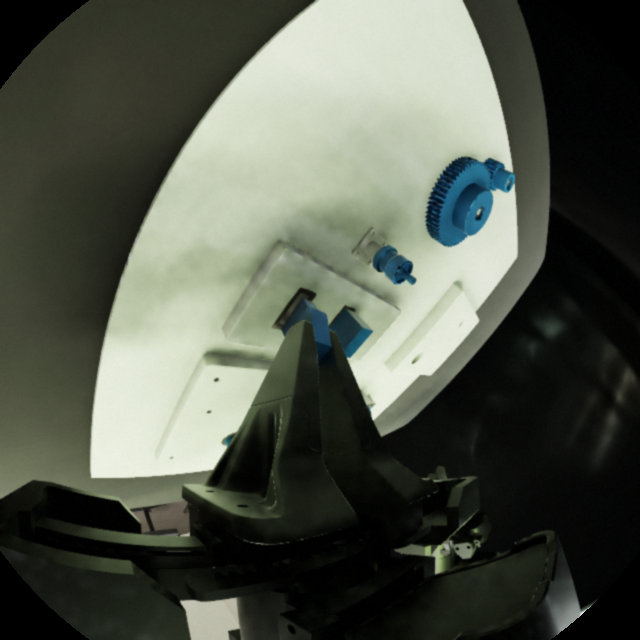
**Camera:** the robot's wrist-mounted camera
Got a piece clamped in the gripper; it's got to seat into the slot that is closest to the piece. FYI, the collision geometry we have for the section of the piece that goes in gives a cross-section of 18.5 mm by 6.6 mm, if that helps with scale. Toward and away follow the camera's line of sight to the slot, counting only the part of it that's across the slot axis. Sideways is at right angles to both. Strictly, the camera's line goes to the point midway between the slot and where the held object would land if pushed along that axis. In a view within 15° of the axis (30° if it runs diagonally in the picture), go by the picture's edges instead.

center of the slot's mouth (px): (294, 310)
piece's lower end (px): (296, 315)
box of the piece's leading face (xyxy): [280, 297, 313, 332]
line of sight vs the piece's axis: 39 deg
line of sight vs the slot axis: 50 deg
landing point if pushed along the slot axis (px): (293, 310)

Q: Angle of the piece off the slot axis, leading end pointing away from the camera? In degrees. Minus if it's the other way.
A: 12

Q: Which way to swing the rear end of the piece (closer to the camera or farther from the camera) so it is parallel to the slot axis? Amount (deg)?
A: farther, 12 deg

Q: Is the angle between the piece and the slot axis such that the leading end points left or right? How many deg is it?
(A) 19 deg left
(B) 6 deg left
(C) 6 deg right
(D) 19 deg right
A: C

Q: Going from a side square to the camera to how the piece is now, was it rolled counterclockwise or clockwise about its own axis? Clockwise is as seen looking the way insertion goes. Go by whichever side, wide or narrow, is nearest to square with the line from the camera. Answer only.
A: counterclockwise
